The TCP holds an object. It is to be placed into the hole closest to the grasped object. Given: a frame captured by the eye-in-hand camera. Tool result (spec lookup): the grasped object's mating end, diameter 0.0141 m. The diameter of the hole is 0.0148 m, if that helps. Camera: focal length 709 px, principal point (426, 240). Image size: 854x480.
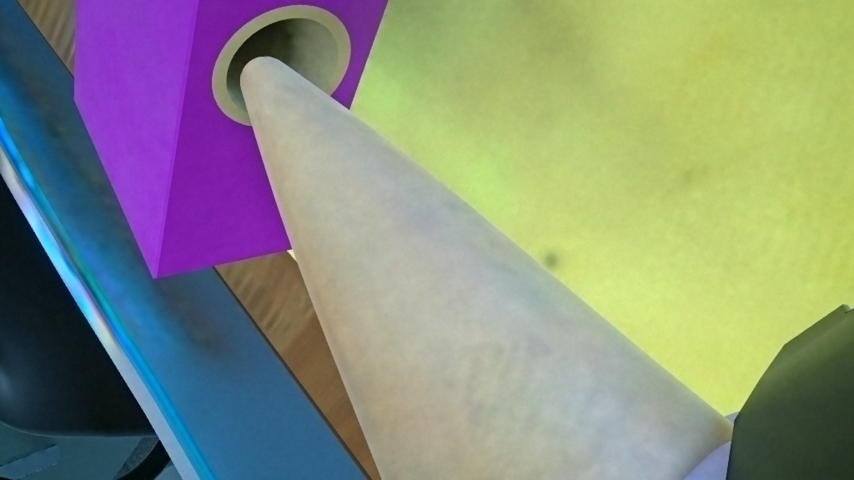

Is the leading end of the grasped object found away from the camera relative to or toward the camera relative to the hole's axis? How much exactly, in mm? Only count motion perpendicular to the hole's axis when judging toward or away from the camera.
9 mm toward
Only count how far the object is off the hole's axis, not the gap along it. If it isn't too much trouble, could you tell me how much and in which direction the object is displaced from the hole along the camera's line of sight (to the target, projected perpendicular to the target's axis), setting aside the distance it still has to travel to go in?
9 mm toward the camera
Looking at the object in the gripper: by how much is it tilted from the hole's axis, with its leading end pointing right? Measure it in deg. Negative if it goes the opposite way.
-1
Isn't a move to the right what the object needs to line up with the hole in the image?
Yes
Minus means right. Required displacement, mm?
-3 mm
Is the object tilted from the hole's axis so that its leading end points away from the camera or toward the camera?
Toward
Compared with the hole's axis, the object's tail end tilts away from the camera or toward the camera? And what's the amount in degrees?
7° away
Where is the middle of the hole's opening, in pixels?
(284, 70)
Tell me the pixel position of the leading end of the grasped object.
(254, 65)
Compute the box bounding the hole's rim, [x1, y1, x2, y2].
[226, 18, 338, 116]
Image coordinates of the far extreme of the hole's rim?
(306, 104)
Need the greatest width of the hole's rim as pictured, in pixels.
121
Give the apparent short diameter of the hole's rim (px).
88
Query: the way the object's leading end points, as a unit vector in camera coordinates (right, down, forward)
[-0.55, -0.76, 0.33]
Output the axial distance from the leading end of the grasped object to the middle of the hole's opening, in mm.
6
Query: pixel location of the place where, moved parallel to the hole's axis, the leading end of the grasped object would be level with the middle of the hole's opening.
(233, 32)
